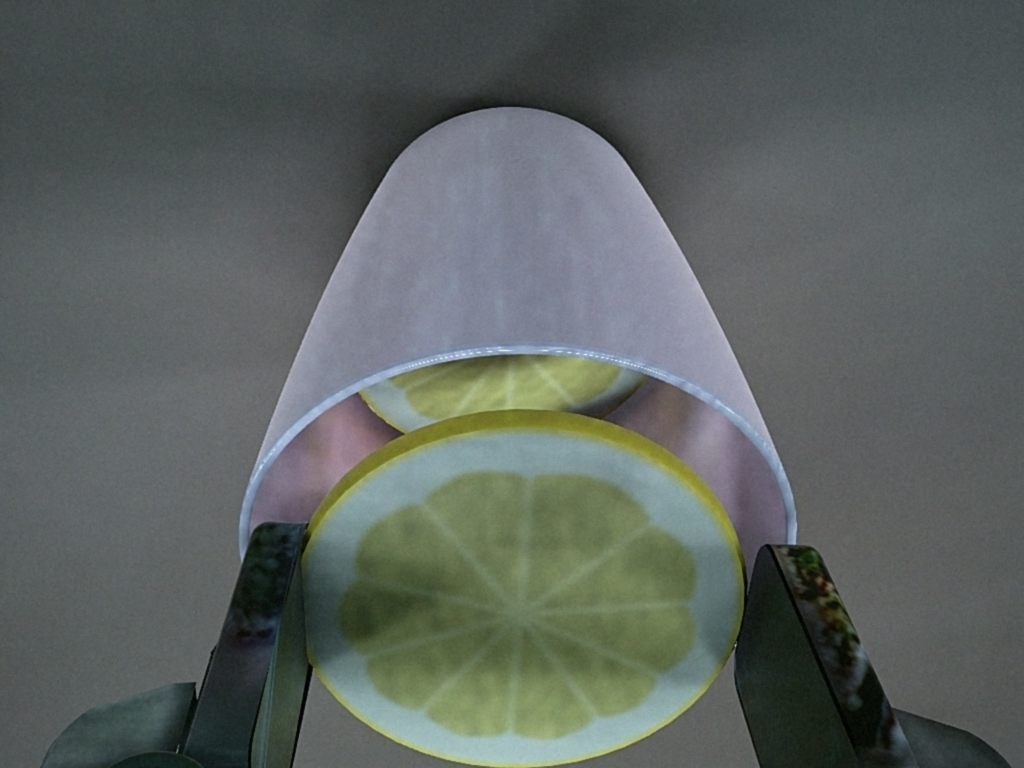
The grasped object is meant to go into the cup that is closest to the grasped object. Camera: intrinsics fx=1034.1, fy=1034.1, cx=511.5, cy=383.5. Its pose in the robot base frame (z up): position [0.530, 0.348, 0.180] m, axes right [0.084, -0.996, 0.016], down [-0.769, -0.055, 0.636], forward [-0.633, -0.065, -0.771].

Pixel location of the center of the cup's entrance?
(518, 565)
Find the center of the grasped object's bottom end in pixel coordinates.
(519, 596)
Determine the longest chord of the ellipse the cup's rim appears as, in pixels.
537 px
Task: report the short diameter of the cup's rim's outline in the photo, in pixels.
360 px
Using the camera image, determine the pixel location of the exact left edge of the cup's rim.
(251, 572)
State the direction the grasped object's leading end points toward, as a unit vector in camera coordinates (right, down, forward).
[-0.01, -0.50, 0.87]
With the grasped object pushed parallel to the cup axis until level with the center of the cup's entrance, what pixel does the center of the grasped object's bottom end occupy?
(518, 558)
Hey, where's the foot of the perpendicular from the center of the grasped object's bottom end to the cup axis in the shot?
(519, 602)
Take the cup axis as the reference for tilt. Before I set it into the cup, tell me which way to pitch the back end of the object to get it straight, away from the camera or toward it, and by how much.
Away from the camera by 9°
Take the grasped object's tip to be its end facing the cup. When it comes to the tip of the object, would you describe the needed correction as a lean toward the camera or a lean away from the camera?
Toward
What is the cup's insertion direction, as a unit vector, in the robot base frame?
[0.00, 0.00, -1.00]
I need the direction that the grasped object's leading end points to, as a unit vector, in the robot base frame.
[-0.16, -0.01, -0.99]
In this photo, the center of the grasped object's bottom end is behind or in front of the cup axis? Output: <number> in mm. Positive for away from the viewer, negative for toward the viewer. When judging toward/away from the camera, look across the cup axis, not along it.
-1.4
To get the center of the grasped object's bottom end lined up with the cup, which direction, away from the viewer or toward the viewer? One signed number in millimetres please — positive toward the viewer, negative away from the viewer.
-1.4
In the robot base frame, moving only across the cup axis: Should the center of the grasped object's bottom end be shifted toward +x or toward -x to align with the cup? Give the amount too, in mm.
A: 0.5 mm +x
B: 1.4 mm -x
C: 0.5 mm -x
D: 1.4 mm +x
B
